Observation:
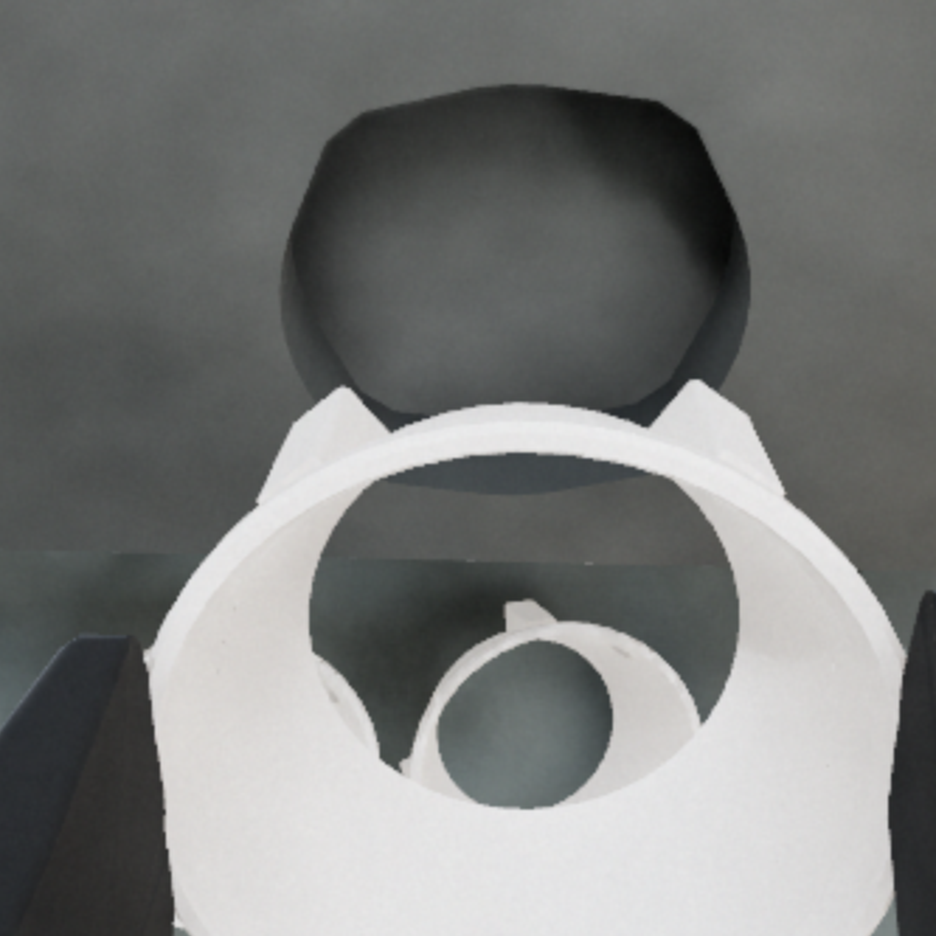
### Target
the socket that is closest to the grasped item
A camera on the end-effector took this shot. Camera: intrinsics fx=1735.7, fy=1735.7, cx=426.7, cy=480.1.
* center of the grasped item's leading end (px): [522, 627]
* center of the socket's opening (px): [514, 306]
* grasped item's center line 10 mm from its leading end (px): [523, 715]
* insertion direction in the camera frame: [0.02, -0.58, 0.81]
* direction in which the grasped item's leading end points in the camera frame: [0.05, -0.39, 0.92]
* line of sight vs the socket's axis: 30°
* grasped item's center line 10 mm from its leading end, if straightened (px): [528, 749]
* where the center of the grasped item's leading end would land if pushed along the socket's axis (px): [508, 308]
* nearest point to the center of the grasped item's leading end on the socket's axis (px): [529, 624]
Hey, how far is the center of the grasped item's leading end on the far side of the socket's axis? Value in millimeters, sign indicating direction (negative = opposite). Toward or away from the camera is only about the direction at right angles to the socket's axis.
0.2
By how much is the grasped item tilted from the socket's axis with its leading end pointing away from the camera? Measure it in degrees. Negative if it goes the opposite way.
13
